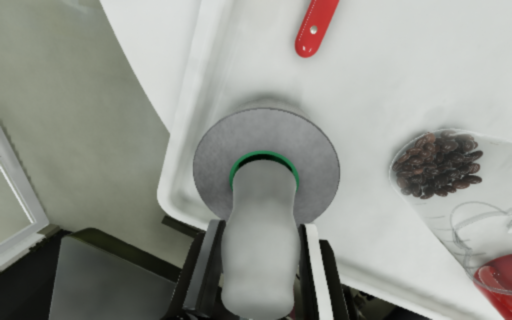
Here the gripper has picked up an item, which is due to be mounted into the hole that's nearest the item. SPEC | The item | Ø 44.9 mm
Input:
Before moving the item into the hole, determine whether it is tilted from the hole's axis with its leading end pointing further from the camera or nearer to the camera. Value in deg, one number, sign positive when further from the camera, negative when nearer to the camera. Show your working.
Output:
Leading end at (264, 186)
50 mm back along its center line: (259, 256)
If it were straight, that would be at (258, 249)
The difference has a component of 7.1 px further from the camera
At about 1.43 px/mm, that's 7.1 / 1.43 = 5.0 mm
Its tail end leans asin(5.0 / 50) = 6° that way, so its leading end points nearer to the camera
So: -6

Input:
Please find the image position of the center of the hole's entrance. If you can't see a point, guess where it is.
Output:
(263, 182)

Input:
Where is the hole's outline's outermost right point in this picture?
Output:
(295, 185)

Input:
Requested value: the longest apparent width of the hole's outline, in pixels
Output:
63 px

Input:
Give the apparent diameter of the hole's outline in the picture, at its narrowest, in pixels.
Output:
53 px

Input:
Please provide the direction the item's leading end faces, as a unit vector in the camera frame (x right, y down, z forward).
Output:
[0.08, -0.53, 0.85]

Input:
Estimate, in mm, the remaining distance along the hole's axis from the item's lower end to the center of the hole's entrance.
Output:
3.9 mm

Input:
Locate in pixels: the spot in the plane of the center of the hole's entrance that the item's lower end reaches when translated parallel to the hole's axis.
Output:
(264, 183)
